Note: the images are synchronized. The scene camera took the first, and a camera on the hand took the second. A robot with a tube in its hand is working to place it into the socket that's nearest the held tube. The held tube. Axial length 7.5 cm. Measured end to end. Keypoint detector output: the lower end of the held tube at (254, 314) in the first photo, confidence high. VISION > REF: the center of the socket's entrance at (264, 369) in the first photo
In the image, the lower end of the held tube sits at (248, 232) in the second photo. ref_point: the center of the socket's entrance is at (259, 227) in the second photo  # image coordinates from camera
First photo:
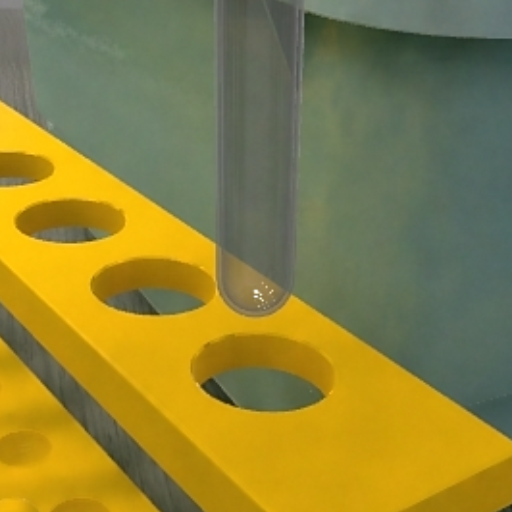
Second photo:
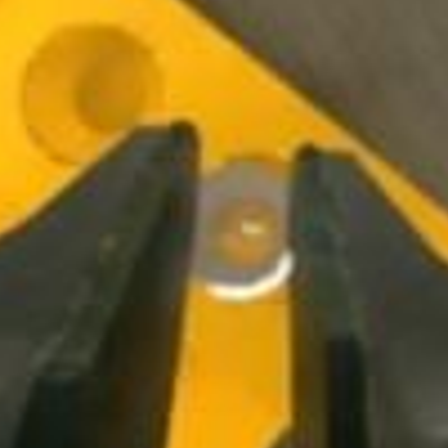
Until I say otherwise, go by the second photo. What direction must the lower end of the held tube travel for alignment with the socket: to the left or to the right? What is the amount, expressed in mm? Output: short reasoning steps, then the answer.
Leading end at (248, 232), socket at (259, 227)
Gap along the axis ≈ 9.0 mm
Pushed straight in, it lands at (245, 227)
Its miss has a component of 14.0 px to the left
Scale that way ≈ 6.64 px/mm
Offset = 14.0 / 6.64 = 2.1 mm
Final answer: 2.1 mm right
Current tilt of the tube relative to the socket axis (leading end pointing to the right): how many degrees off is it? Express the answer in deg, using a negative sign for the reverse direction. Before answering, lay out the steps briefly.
Leading end at (248, 232)
50 mm back along its center line: (242, 230)
If it were straight, that would be at (276, 272)
The difference has a component of 34.1 px to the left
At about 9.03 px/mm, that's 34.1 / 9.03 = 3.8 mm
Its tail end leans asin(3.8 / 50) = 4° that way, so its leading end points to the right
Final answer: 4
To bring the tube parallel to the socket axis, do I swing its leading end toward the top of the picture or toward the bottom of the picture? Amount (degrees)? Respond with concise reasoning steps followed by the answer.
Leading end at (248, 232)
50 mm back along its center line: (242, 230)
If it were straight, that would be at (276, 272)
The difference has a component of 41.7 px toward the top of the picture
At about 9.59 px/mm, that's 41.7 / 9.59 = 4.3 mm
Its tail end leans asin(4.3 / 50) = 5° that way, so its leading end points toward the bottom of the picture
Final answer: 5 deg up
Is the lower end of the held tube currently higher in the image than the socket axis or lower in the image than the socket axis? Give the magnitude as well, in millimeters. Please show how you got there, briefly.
Leading end at (248, 232), socket at (259, 227)
Gap along the axis ≈ 9.0 mm
Pushed straight in, it lands at (245, 227)
Its miss has a component of 0.7 px toward the top of the picture
Scale that way ≈ 7.02 px/mm
Offset = 0.7 / 7.02 = 0.1 mm
Final answer: 0.1 mm higher
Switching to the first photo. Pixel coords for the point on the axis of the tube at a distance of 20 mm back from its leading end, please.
(256, 183)
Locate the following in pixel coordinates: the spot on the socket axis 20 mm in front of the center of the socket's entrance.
(273, 249)
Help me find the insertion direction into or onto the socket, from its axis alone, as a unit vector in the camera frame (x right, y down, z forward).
[-0.05, 0.88, 0.47]
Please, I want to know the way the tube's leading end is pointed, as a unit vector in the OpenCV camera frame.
[0.00, 0.93, 0.37]
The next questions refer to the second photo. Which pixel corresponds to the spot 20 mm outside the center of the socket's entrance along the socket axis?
(269, 240)
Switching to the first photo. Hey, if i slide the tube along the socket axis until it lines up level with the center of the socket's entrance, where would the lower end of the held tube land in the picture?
(251, 366)
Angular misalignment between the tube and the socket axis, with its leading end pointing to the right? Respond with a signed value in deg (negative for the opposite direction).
3
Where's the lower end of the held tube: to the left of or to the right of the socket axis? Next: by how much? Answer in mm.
2.0 mm left
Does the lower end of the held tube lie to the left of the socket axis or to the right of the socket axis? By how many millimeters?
2.0 mm left
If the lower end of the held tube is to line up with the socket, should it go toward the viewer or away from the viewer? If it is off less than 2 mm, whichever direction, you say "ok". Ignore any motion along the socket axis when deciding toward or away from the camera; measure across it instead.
ok
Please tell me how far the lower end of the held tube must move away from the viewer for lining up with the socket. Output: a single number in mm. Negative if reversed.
-0.6
